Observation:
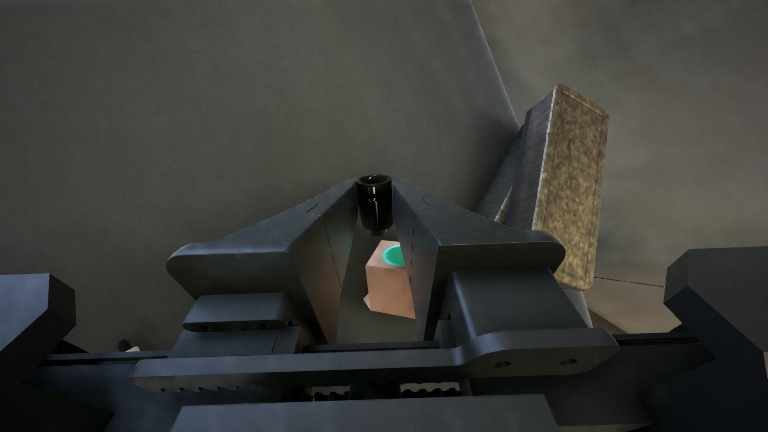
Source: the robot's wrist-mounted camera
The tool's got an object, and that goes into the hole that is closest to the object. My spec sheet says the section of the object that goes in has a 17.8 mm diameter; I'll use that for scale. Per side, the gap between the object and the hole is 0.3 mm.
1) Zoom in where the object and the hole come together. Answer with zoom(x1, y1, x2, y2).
zoom(310, 170, 440, 300)
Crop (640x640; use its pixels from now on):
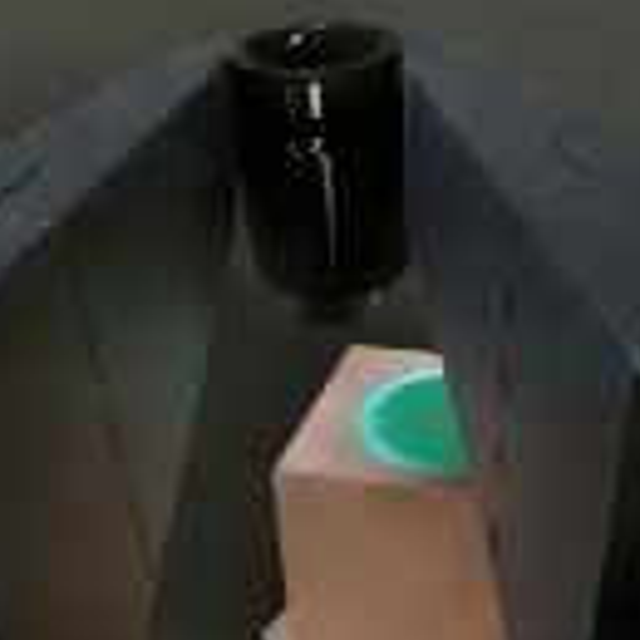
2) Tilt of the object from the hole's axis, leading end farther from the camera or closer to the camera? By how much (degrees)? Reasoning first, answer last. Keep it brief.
If it were straight, the object would be seen about 62° from end-on
It's seen about 61° from end-on
Its back end leans 62 - 61 = 1° closer to the camera, so its leading end points farther from the camera
Answer: 1° farther
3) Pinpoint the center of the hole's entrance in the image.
[452, 416]
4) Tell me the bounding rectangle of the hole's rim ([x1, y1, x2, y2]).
[373, 375, 532, 463]
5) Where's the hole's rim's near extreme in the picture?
[458, 463]
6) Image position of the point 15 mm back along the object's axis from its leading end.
[325, 179]
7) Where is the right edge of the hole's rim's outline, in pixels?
[531, 411]
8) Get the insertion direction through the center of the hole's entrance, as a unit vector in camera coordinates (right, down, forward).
[0.07, 0.91, 0.40]
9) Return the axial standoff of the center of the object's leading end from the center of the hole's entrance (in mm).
16.8
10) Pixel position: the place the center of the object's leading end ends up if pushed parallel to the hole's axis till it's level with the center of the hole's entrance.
[347, 436]
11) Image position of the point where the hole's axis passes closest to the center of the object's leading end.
[446, 288]
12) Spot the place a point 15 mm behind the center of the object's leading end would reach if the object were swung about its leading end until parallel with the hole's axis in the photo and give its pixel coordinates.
[324, 178]
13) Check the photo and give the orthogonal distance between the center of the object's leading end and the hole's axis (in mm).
12.5
